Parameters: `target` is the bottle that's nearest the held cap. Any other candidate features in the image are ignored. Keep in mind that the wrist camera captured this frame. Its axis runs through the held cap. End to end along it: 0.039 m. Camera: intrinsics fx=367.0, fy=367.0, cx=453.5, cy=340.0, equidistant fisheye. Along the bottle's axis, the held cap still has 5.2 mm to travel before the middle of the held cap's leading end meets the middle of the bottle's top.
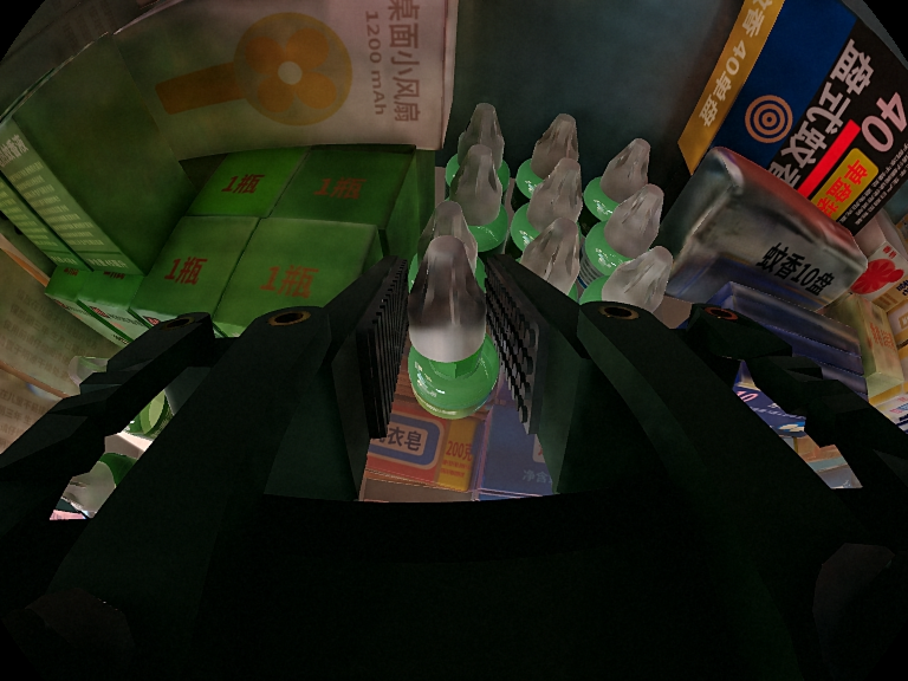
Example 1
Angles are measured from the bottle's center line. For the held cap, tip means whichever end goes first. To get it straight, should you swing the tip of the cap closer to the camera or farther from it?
farther
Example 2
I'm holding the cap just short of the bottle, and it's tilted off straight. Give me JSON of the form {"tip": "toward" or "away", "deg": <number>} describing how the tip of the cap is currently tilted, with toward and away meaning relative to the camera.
{"tip": "toward", "deg": 13}
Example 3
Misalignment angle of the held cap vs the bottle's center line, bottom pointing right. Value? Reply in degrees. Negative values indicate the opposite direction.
+2
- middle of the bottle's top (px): (456, 337)
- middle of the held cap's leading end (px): (447, 331)
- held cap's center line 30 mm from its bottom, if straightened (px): (449, 285)
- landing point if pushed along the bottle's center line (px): (446, 337)
